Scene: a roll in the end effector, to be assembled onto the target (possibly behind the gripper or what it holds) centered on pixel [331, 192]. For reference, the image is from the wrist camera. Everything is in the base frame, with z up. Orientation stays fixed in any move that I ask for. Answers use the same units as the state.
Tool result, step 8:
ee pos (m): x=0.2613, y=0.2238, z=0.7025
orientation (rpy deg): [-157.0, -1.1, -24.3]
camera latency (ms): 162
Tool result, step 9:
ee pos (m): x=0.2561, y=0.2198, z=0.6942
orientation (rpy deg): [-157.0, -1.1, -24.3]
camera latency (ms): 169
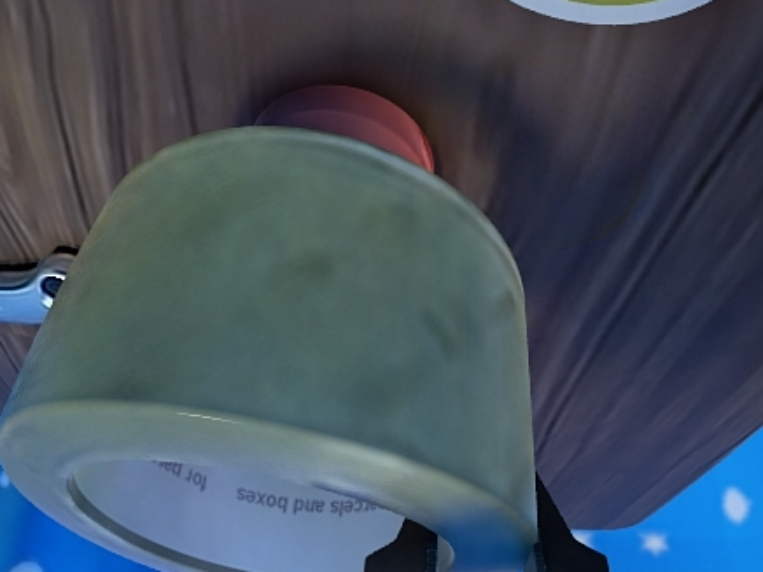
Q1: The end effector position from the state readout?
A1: x=0.2561, y=0.2198, z=0.6942
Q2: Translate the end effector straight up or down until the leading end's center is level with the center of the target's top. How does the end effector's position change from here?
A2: x=0.0000, y=0.0000, z=-0.0588
